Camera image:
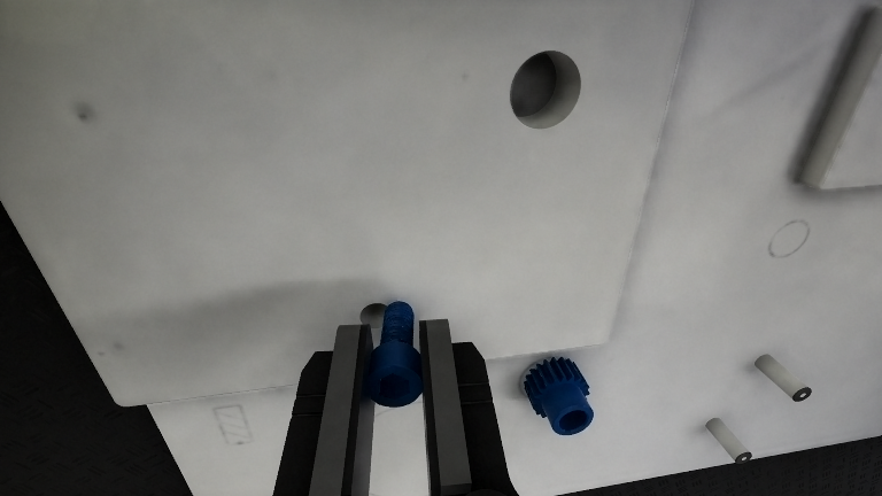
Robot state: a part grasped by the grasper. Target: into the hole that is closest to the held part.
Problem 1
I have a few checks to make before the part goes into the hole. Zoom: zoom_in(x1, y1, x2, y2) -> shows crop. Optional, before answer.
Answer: zoom_in(340, 260, 490, 410)
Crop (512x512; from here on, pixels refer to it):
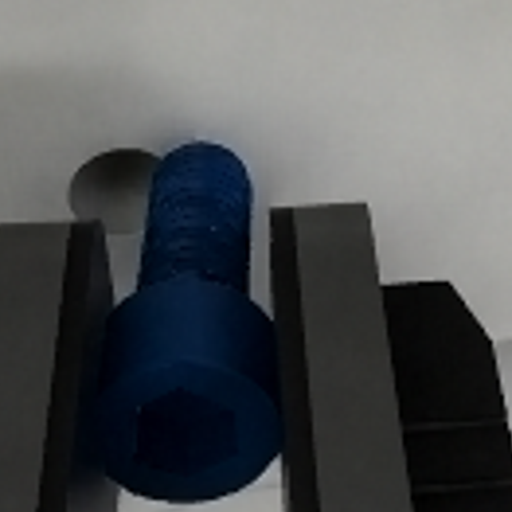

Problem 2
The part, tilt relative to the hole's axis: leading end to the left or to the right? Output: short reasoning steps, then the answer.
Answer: Leading end at (202, 183)
20 mm back along its center line: (191, 353)
If it were straight, that would be at (225, 358)
The difference has a component of 34.0 px to the left
At about 14.32 px/mm, that's 34.0 / 14.32 = 2.4 mm
Its tail end leans asin(2.4 / 20) = 7° that way, so its leading end points to the right
Final answer: Right
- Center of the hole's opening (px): (124, 194)
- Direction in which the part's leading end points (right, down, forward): [-0.05, -0.45, 0.89]
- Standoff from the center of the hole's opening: 1.4 mm
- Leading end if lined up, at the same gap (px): (124, 205)
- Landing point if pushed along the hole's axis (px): (201, 173)
